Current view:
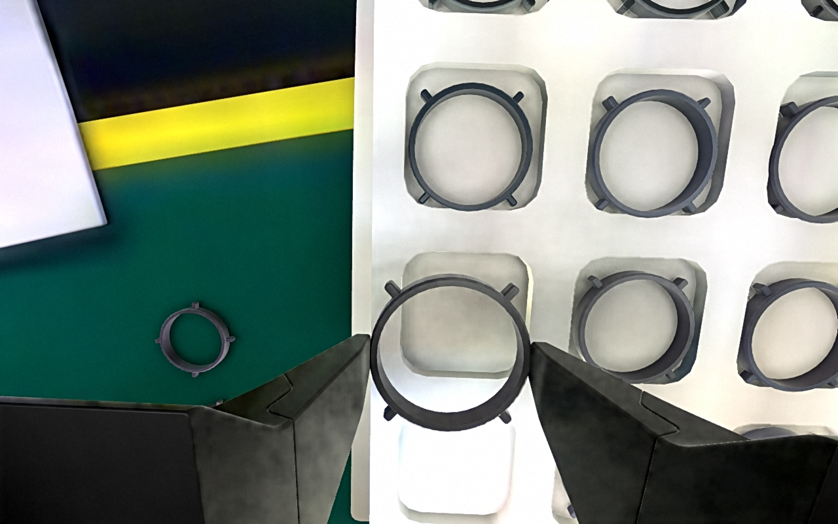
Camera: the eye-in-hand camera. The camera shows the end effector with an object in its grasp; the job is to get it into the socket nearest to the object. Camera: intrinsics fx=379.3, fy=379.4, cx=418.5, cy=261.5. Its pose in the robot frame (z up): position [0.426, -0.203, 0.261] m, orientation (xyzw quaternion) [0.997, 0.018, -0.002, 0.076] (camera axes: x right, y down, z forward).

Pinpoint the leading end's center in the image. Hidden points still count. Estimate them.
(448, 348)
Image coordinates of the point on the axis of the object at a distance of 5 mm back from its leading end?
(449, 354)
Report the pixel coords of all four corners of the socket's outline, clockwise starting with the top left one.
(401, 248), (536, 253), (525, 380), (398, 376)
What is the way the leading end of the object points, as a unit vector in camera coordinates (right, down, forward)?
[0.00, -0.14, 0.99]
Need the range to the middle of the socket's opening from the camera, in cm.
15.5 cm
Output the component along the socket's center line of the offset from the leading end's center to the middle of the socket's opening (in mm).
37.5 mm
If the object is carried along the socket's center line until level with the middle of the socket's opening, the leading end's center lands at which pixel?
(441, 313)
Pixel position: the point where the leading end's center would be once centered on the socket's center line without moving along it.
(479, 352)
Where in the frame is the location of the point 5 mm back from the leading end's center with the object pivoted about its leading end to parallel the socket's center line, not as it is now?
(449, 354)
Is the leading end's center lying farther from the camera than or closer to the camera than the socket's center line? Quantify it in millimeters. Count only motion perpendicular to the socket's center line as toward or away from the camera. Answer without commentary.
Closer, 3.9 mm
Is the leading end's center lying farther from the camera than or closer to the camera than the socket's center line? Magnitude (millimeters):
Closer, 3.9 mm
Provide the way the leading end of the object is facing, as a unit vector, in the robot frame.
[0.00, -0.01, -1.00]
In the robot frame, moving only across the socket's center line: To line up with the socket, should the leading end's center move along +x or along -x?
+x
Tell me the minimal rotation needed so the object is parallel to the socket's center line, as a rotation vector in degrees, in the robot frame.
[0, 0, 0]
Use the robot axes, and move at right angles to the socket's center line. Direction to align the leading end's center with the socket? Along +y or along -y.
-y
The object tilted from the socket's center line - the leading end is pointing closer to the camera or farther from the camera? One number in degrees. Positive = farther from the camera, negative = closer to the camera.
0
